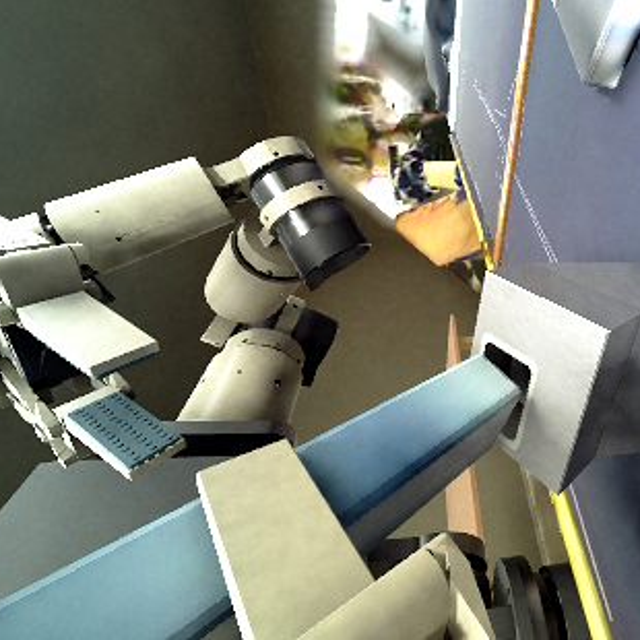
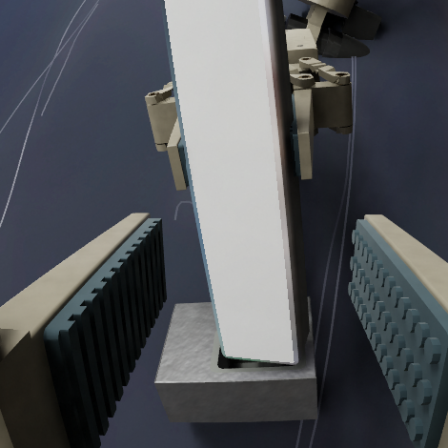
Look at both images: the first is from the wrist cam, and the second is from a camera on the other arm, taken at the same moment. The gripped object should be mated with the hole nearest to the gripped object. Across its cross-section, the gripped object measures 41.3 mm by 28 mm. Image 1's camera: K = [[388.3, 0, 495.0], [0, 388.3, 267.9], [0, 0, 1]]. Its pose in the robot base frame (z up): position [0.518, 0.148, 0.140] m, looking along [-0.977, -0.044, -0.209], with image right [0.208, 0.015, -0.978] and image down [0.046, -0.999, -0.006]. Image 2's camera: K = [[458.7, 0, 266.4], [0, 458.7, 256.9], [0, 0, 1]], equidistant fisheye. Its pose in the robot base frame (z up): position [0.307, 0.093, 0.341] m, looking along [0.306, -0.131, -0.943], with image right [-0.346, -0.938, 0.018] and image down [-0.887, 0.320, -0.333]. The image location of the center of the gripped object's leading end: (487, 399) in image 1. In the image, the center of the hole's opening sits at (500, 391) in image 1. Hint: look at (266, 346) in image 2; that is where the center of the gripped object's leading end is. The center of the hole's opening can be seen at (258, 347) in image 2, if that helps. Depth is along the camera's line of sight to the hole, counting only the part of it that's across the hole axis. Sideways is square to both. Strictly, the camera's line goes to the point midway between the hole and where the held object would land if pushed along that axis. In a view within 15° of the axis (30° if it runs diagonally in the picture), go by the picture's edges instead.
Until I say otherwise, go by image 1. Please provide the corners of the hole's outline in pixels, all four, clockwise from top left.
(486, 339), (533, 369), (514, 443), (472, 410)

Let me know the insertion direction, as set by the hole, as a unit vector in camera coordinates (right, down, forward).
[0.66, -0.13, 0.74]

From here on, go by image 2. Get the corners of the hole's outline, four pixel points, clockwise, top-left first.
(221, 331), (297, 327), (298, 365), (216, 368)

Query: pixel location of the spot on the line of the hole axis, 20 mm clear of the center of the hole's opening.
(254, 319)

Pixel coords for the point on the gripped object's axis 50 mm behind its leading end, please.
(255, 263)

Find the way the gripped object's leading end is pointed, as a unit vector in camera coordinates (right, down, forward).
[0.10, 0.87, 0.48]

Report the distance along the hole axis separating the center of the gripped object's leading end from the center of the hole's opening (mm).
4 mm

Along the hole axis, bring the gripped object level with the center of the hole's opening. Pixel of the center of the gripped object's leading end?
(267, 351)

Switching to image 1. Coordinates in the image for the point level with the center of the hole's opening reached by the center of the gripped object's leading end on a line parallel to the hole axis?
(493, 396)

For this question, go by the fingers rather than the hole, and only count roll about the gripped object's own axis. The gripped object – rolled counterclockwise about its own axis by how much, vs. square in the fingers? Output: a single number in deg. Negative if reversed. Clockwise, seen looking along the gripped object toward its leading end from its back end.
-12.4

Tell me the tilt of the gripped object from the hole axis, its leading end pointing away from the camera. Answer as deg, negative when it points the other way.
3.6

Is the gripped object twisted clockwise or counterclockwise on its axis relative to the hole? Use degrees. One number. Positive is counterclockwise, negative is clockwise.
-13.0

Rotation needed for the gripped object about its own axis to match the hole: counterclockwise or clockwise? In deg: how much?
Counterclockwise, 13.0°

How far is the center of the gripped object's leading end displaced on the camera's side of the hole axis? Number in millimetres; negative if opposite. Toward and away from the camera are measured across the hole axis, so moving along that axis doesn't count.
-6

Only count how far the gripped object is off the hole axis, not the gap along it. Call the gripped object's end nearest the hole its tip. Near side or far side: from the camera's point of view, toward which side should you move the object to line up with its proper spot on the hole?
Near side

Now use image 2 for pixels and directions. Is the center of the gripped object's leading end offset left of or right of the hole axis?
Right
